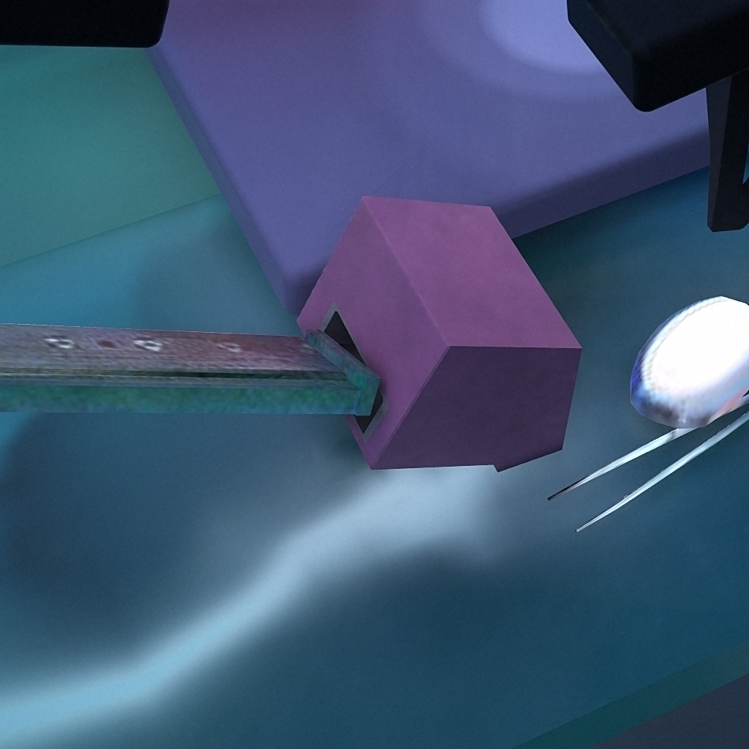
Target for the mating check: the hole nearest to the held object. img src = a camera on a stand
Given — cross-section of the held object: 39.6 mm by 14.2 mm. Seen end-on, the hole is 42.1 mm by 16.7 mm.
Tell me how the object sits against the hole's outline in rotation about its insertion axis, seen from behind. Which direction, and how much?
Counterclockwise, 22 degrees
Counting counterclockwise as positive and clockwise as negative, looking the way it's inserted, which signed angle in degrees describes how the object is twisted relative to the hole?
22°
